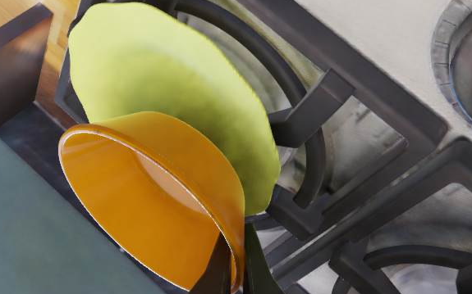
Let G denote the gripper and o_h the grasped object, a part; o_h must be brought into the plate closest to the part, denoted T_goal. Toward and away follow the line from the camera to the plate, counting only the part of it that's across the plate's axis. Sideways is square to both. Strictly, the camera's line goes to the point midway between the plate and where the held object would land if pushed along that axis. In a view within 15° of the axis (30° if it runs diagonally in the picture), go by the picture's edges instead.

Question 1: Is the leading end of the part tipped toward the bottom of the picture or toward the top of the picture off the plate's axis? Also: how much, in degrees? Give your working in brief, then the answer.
Leading end at (185, 165)
20 mm back along its center line: (153, 203)
If it were straight, that would be at (153, 199)
The difference has a component of 3.5 px toward the bottom of the picture
At about 2.84 px/mm, that's 3.5 / 2.84 = 1.2 mm
Its rear end leans asin(1.2 / 20) = 3° that way, so its leading end points toward the top of the picture
Final answer: 3 degrees up
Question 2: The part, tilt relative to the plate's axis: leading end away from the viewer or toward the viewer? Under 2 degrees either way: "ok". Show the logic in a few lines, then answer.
Leading end at (185, 165)
20 mm back along its center line: (153, 203)
If it were straight, that would be at (153, 199)
The difference has a component of 2.7 px away from the viewer
At about 1.4 px/mm, that's 2.7 / 1.4 = 1.9 mm
Its rear end leans asin(1.9 / 20) = 5° that way, so its leading end points toward the viewer
Final answer: toward
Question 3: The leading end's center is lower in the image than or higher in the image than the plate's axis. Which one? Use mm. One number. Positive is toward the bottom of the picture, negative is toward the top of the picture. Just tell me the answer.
18.2
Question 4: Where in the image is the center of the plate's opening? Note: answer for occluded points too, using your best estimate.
(160, 122)
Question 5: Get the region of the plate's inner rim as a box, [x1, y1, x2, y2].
[83, 30, 252, 203]
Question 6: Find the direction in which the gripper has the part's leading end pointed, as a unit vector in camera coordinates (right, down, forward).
[0.58, -0.61, 0.54]
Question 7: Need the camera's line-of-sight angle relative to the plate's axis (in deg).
55
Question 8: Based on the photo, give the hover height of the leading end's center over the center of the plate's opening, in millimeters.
6.3
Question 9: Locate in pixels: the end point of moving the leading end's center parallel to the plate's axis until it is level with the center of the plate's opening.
(194, 155)
